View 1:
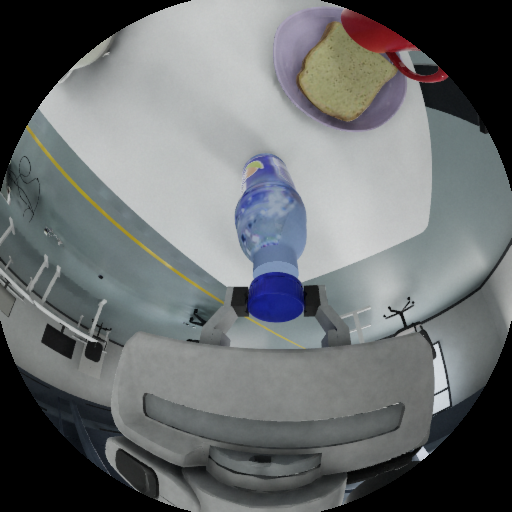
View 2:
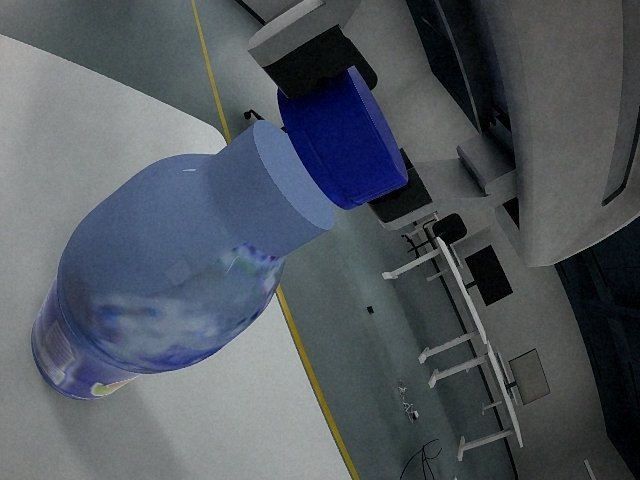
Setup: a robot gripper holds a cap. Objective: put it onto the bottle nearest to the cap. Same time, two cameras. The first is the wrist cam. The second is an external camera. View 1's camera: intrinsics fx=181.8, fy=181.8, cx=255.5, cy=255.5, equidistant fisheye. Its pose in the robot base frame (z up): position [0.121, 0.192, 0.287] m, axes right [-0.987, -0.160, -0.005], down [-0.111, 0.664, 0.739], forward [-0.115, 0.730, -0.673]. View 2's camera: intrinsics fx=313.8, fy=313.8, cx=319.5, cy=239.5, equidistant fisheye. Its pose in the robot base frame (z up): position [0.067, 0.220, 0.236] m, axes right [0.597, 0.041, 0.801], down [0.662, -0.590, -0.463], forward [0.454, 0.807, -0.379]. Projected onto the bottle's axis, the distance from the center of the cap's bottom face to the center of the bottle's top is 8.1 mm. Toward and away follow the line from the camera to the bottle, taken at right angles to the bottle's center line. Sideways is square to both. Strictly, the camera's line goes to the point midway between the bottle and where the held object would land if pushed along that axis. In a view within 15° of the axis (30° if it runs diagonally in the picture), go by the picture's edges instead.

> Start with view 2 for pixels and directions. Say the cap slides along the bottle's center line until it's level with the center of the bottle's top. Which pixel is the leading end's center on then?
(297, 159)
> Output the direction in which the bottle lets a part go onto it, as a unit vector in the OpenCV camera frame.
[-0.80, 0.46, 0.38]
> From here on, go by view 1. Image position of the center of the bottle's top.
(275, 276)
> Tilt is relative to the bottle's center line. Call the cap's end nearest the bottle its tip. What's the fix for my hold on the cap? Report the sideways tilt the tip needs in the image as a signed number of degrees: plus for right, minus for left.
-3.7°
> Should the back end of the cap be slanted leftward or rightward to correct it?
It should be slanted rightward.
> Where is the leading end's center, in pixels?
(276, 290)
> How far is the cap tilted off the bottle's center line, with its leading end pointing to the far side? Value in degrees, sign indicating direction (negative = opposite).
+6.5
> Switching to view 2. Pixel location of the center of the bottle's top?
(297, 172)
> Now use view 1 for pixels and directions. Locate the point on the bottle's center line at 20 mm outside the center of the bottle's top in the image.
(277, 299)
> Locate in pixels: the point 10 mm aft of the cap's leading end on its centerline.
(276, 301)
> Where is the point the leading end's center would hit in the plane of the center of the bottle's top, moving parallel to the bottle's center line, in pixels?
(275, 281)
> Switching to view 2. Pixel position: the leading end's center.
(320, 143)
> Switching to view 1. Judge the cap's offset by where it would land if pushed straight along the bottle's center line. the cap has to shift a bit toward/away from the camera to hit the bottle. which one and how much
toward, 6.7 mm
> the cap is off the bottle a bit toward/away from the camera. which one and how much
away, 6.7 mm
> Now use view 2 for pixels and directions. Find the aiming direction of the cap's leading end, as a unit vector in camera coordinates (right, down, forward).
[-0.85, 0.34, 0.41]
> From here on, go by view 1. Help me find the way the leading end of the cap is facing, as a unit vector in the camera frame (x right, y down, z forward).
[0.08, -0.66, 0.74]
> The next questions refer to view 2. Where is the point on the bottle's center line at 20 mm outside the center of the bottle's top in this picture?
(360, 130)
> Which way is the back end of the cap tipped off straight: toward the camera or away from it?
The back end is tipped toward the camera.
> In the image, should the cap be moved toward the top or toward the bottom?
Bottom
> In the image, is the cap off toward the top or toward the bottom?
Top
